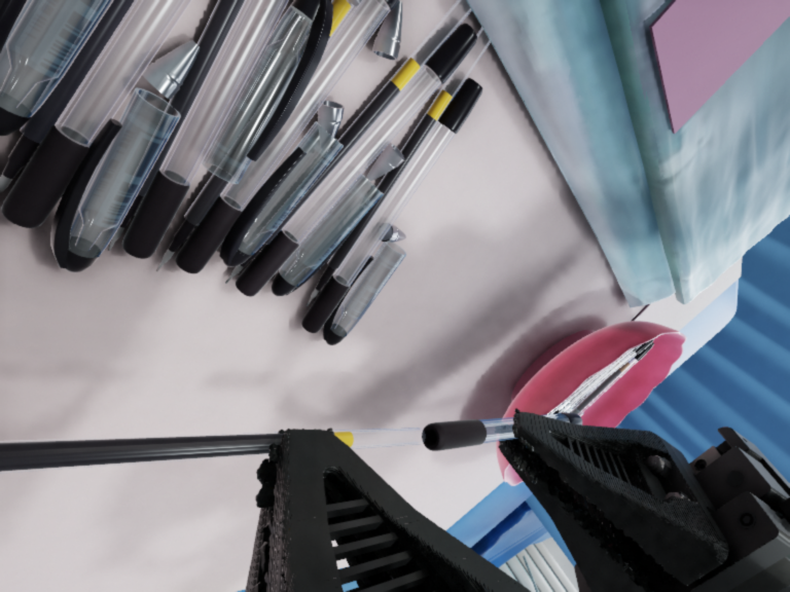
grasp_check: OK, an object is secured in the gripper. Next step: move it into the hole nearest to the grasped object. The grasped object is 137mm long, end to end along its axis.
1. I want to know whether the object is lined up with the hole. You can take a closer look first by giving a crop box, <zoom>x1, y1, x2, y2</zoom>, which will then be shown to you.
<zoom>330, 380, 450, 500</zoom>
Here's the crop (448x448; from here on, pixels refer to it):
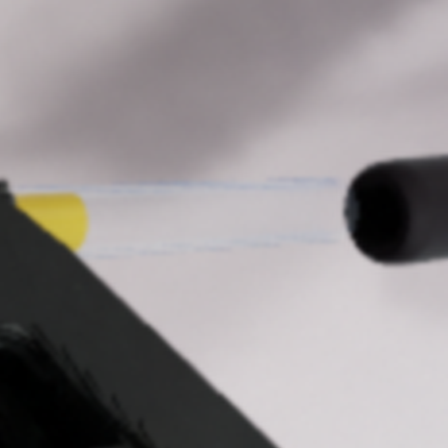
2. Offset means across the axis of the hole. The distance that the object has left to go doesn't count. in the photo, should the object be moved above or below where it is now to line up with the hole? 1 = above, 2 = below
2
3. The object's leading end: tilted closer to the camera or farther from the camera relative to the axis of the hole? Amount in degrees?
0.1° closer
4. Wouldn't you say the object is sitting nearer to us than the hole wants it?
No
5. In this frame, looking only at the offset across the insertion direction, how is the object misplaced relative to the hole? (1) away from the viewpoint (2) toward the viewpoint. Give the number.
1
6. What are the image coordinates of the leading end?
(336, 209)
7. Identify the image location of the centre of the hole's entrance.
(377, 214)
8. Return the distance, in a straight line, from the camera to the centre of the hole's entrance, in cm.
16.0 cm
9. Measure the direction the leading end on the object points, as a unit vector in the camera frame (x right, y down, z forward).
[0.73, 0.18, 0.66]
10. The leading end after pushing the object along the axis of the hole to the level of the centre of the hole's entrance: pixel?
(353, 208)
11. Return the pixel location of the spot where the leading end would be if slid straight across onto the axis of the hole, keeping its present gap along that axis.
(359, 215)
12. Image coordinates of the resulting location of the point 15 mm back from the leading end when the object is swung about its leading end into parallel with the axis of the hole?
(217, 216)
